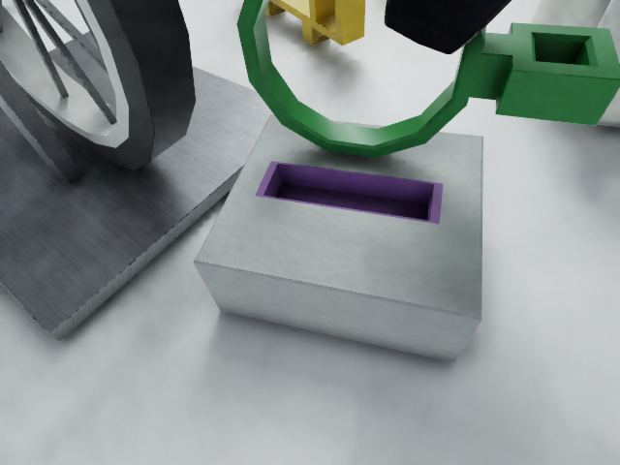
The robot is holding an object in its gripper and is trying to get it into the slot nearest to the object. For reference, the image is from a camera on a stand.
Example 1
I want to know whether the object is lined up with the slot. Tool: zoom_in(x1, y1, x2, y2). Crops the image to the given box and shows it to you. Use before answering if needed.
zoom_in(160, 0, 510, 350)
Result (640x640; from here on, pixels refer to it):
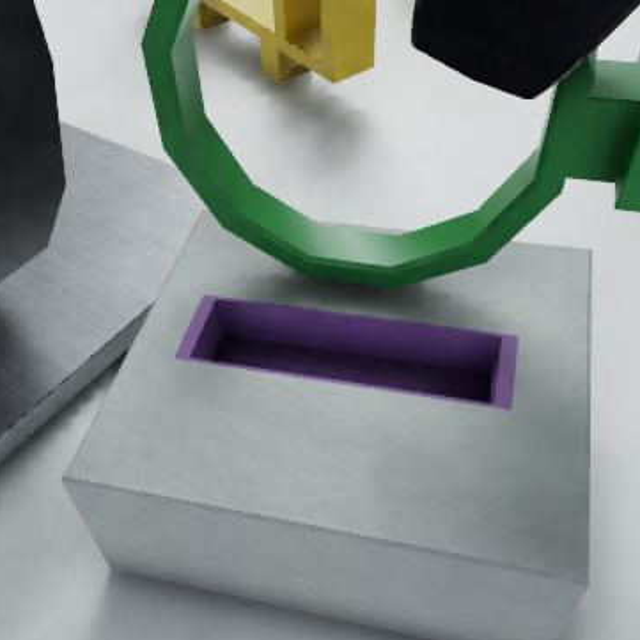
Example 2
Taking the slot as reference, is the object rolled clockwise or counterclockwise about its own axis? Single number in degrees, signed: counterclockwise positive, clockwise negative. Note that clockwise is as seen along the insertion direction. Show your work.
Across its bottom, its midline runs from (298, 256) to (412, 272)
Matched to the slot, that would run from (298, 257) to (412, 271)
So it's rolled about 2° clockwise
=> -2
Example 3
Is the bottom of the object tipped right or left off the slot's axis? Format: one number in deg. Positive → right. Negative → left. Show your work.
Bottom at (354, 264)
50 mm back along its center line: (359, 18)
If it were straight, that would be at (358, 17)
The difference has a component of 1.1 px right
At about 6.35 px/mm, that's 1.1 / 6.35 = 0.2 mm
Its upper end leans asin(0.2 / 50) = 0° that way
=> 0
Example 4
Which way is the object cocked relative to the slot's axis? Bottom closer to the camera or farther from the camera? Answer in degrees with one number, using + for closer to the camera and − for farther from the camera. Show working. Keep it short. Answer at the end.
If it were straight, the object would be seen about 50° from end-on
It's seen about 49° from end-on
Its upper end leans 50 - 49 = 1° closer to the camera, so its bottom points farther from the camera
=> -1
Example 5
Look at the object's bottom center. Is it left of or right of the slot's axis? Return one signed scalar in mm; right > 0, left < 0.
1.9
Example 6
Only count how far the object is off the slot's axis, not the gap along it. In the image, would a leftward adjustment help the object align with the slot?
Yes
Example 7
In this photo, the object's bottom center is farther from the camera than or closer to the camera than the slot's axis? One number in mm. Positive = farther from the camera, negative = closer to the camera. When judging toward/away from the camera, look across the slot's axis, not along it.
21.3
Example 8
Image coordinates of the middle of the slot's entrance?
(344, 347)
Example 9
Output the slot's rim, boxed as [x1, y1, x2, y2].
[189, 299, 502, 403]
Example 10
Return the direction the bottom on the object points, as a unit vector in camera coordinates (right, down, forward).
[0.07, 0.60, 0.80]
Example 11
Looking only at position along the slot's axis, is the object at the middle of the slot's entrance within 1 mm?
No
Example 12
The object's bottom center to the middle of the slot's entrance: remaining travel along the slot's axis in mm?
3.3 mm
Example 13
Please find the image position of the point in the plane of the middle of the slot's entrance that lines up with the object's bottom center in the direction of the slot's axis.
(354, 276)
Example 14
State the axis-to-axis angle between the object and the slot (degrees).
1°
